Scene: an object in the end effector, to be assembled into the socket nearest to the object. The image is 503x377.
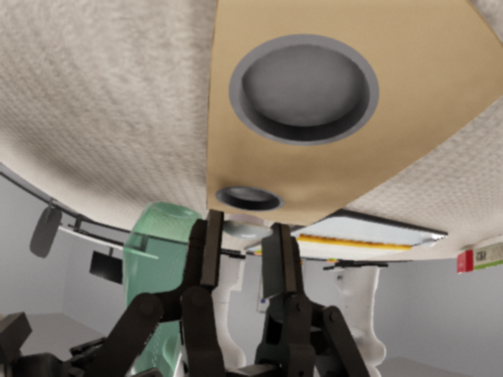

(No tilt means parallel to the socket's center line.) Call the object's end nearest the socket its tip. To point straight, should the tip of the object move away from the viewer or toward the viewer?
away

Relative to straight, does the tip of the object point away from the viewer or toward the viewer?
toward

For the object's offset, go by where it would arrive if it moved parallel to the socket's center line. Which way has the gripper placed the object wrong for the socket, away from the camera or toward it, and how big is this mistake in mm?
Toward the camera, 3.8 mm.

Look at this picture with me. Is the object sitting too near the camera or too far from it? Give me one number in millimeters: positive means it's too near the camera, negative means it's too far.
+3.8 mm

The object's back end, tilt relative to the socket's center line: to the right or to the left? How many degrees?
left, 0.5°

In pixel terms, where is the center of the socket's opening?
(249, 200)

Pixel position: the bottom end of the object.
(246, 218)

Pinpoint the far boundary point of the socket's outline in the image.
(248, 209)

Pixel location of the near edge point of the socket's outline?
(251, 188)

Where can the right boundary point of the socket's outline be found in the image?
(279, 204)

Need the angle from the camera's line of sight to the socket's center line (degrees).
69.9°

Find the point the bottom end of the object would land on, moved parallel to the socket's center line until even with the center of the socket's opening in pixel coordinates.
(249, 198)

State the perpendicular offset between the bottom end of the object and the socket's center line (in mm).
3.9 mm
